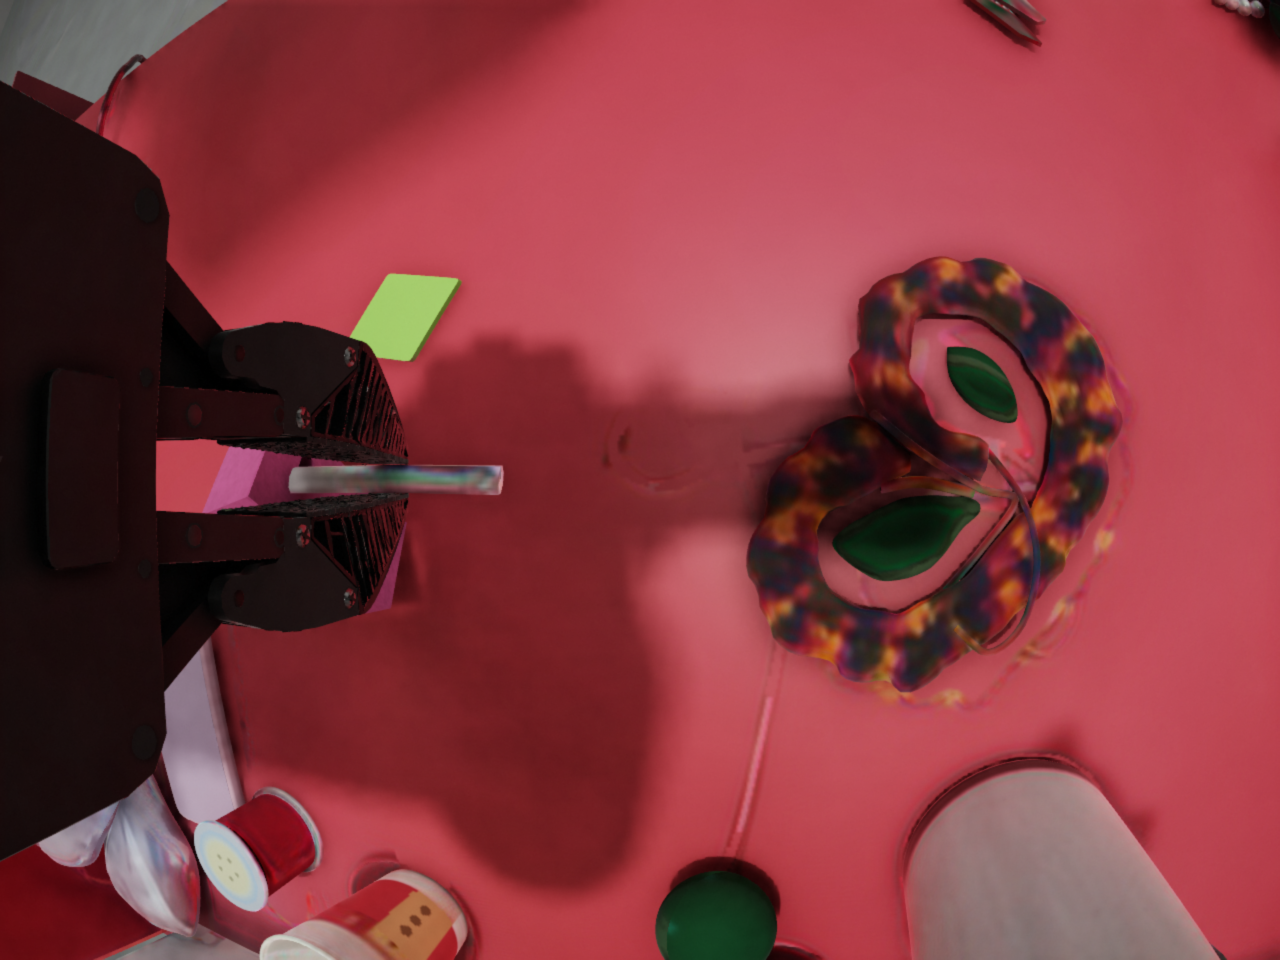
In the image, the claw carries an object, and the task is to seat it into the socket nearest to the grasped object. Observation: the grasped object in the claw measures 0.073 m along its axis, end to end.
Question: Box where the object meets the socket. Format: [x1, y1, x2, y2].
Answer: [240, 420, 410, 590]
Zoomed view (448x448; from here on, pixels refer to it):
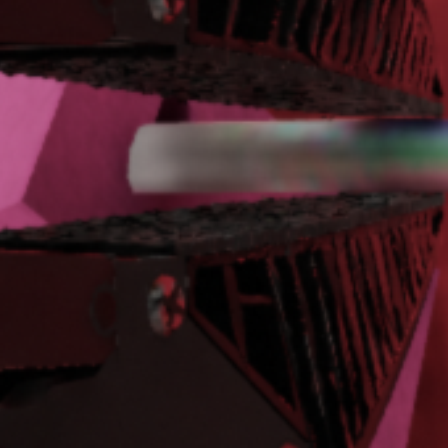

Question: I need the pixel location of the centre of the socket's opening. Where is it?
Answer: [177, 136]

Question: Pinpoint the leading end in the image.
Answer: [140, 157]

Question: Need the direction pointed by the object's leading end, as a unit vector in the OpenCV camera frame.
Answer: [-1.00, 0.00, 0.08]

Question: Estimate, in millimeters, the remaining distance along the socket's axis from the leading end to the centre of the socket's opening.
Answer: 2 mm

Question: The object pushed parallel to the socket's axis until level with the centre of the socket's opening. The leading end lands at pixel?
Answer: [132, 161]

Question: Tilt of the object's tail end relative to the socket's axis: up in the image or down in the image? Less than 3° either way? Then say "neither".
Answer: Down

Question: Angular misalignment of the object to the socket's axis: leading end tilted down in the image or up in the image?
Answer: Up

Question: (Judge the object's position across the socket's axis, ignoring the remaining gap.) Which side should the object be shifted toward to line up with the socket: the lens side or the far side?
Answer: the far side

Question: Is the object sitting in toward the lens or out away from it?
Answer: in

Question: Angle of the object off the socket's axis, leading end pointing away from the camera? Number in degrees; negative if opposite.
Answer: -7

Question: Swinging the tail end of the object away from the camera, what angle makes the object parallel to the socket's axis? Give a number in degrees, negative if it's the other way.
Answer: -7

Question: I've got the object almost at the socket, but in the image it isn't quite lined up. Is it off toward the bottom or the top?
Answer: bottom

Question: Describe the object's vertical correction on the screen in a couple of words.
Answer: Move it up

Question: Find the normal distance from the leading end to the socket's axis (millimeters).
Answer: 10 mm
